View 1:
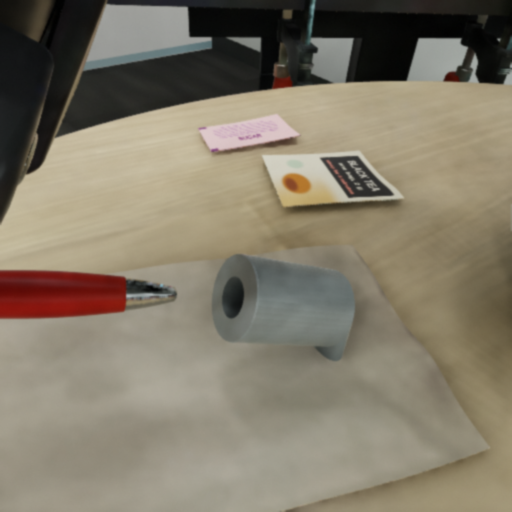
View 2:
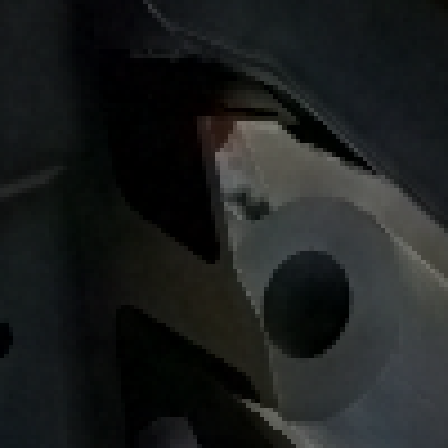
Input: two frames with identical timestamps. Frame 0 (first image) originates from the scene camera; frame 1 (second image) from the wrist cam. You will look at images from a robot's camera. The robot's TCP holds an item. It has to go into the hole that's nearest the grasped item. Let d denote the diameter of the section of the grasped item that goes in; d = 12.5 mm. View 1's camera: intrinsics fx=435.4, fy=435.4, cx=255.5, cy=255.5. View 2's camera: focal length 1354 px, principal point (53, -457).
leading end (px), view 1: (175, 294)
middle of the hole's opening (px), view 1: (232, 297)
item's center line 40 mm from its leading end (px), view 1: (28, 294)
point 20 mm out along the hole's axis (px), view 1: (173, 291)
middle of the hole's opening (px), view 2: (306, 303)
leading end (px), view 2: (256, 208)
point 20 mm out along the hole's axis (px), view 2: (223, 240)
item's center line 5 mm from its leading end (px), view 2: (238, 182)
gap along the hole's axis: 17 mm
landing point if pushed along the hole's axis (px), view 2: (323, 262)
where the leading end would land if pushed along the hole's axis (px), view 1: (223, 299)
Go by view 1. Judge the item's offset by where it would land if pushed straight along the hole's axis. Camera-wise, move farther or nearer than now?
Nearer
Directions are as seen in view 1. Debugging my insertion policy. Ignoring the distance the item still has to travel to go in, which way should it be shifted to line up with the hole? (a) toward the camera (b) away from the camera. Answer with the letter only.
a
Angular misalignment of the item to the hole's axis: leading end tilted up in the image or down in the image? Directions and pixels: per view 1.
up
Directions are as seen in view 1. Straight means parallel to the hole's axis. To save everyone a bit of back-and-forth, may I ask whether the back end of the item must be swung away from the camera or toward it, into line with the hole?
Toward
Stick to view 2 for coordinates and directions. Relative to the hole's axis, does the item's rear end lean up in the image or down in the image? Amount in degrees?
up, 12 degrees
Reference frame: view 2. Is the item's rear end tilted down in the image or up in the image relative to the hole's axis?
up
